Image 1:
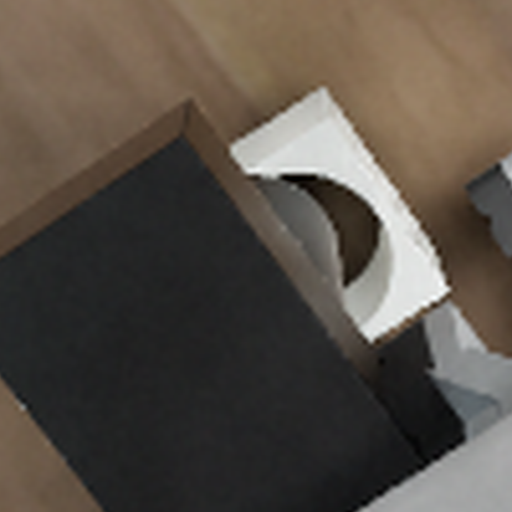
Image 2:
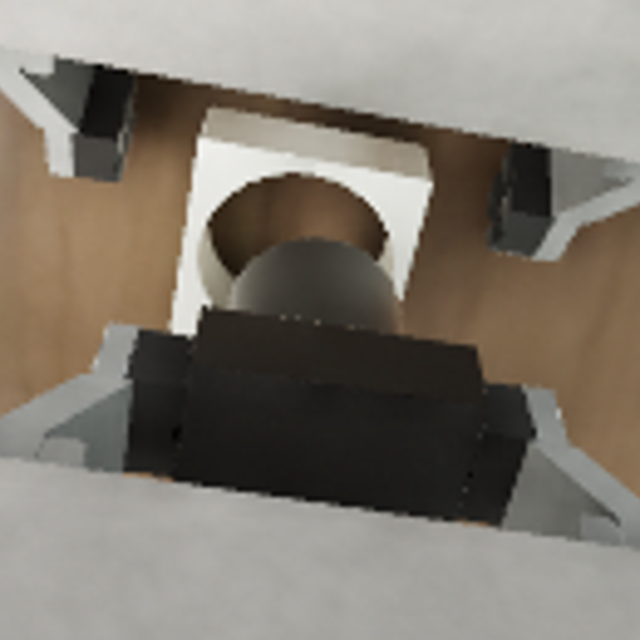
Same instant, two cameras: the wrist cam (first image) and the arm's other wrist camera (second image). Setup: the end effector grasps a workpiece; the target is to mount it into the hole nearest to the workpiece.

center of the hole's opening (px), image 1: (298, 263)
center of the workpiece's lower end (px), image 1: (253, 254)
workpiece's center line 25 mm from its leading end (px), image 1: (251, 317)
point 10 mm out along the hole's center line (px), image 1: (300, 288)
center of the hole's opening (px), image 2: (295, 263)
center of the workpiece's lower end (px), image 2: (314, 312)
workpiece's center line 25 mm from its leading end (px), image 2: (312, 379)
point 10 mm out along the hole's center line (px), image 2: (293, 286)
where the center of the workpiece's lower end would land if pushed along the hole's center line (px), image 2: (314, 304)
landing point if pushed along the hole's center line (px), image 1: (253, 246)

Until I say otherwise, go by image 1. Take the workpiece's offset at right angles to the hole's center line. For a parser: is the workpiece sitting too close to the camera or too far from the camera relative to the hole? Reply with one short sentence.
It is too close to the camera.

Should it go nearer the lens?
No

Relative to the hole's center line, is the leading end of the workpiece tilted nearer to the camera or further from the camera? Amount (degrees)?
1° further

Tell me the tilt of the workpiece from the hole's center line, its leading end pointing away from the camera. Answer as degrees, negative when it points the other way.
1

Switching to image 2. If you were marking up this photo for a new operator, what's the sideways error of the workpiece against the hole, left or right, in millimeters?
Right, 4.6 mm
